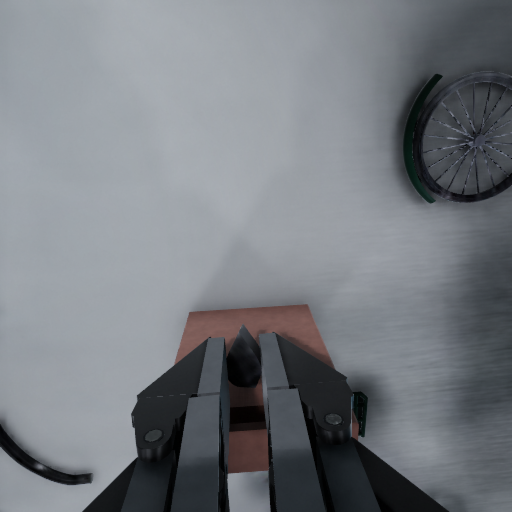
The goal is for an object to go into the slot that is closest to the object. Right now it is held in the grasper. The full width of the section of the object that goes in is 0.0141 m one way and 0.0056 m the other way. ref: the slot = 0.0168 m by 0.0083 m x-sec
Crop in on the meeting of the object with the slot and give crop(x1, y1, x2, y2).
crop(160, 280, 330, 450)
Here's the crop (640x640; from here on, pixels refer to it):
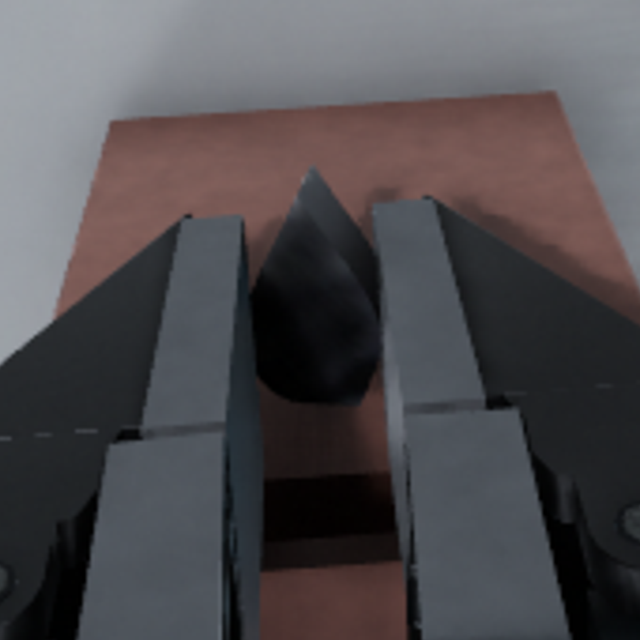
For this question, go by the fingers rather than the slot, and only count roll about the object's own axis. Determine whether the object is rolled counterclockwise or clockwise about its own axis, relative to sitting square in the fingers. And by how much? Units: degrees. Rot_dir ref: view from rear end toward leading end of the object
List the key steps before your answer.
Across its leading end, its midline runs from [274, 379] to [369, 394]
Square in the fingers, that would run from [272, 390] to [370, 383]
So it's rolled about 17° clockwise
So: Clockwise, 17°
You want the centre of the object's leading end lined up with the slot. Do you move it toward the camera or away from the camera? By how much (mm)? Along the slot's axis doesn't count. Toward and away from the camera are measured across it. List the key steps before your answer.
Leading end at [321, 386], slot at [327, 505]
Gap along the axis ≈ 6.6 mm
Pushed straight in, it lands at [325, 440]
Its miss has a component of 64.9 px away from the camera
Scale that way ≈ 7.01 px/mm
Offset = 64.9 / 7.01 = 9.3 mm
So: Toward, 9.3 mm
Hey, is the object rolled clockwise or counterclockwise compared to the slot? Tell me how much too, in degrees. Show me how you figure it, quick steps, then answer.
Across its leading end, its midline runs from [274, 379] to [369, 394]
Matched to the slot, that would run from [272, 389] to [370, 384]
So it's rolled about 16° clockwise
So: Clockwise, 16°
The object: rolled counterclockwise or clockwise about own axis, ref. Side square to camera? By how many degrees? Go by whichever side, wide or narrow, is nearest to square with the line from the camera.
Clockwise, 17°
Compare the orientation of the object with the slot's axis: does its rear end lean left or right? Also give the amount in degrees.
Right, 1°
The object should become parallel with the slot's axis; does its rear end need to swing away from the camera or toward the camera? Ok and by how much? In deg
Away, 5°
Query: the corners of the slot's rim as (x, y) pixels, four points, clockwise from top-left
[242, 481], [410, 469], [417, 531], [238, 544]
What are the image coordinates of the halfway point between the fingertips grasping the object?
[317, 341]
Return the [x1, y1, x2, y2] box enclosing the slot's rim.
[238, 469, 417, 544]
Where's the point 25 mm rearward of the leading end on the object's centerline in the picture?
[311, 181]
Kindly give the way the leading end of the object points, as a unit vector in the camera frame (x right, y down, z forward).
[0.02, 0.92, 0.39]
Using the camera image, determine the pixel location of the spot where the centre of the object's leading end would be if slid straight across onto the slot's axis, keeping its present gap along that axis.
[323, 449]
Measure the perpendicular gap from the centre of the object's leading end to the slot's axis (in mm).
9.3 mm
